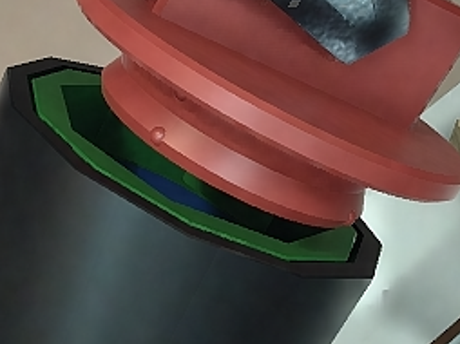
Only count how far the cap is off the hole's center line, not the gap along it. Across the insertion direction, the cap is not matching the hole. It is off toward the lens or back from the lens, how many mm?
Toward the lens, 5.5 mm.
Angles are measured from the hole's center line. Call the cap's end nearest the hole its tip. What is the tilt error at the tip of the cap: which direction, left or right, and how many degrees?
Left, 2°
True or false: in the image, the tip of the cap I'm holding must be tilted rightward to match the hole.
True
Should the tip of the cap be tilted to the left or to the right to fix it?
The tip should be tilted to the right.
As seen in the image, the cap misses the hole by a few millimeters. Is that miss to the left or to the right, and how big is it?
To the right, 3.2 mm
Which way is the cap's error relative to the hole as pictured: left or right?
Right
